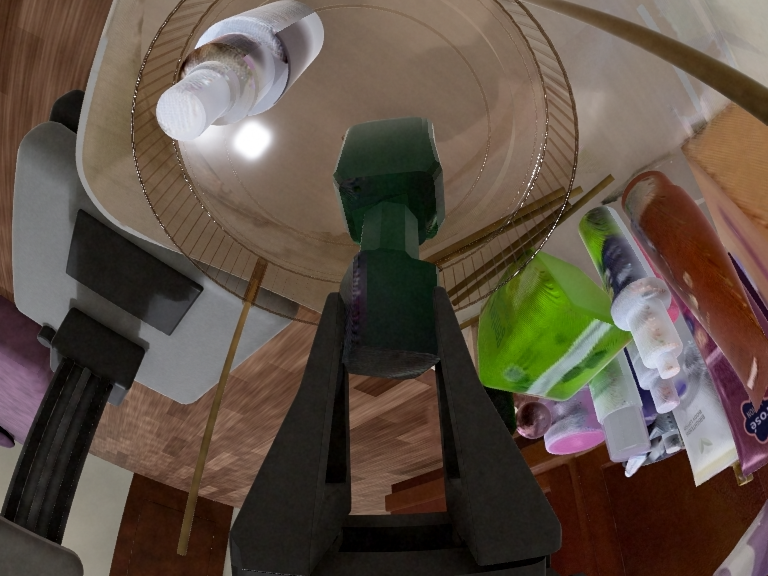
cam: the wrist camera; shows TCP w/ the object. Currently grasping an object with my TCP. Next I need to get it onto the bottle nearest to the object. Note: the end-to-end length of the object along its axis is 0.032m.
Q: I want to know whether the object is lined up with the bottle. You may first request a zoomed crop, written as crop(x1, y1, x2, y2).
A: crop(300, 200, 520, 420)
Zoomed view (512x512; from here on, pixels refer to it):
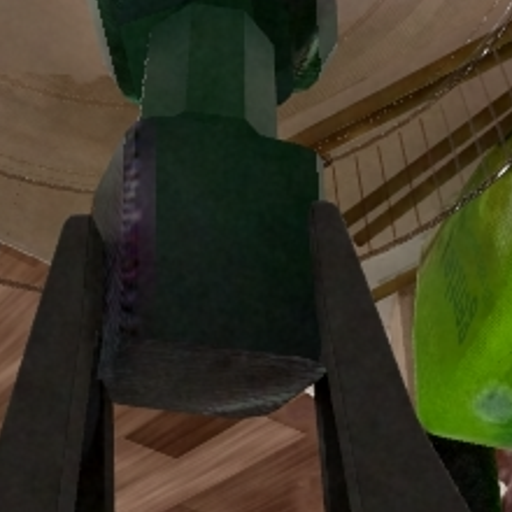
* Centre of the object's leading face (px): (204, 183)
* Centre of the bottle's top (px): (204, 167)
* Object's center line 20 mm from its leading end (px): (204, 303)
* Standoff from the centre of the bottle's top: 6.5 mm
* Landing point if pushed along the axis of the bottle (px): (206, 153)
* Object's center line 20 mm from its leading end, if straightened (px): (200, 286)
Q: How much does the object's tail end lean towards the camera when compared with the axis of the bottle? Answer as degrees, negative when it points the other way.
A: -12
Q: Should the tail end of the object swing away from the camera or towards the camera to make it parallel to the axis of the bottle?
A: Towards
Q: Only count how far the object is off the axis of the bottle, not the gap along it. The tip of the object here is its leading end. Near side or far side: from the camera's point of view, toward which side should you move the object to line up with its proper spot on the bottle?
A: Far side
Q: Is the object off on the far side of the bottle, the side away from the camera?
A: No
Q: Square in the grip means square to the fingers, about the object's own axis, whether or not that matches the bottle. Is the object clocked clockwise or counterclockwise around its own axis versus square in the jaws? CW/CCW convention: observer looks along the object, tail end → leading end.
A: Clockwise
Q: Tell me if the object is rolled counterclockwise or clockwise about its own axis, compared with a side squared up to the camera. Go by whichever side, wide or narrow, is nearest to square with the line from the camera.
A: Clockwise
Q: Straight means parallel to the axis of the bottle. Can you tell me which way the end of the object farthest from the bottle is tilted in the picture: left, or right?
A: Right
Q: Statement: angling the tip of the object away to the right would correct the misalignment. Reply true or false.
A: true
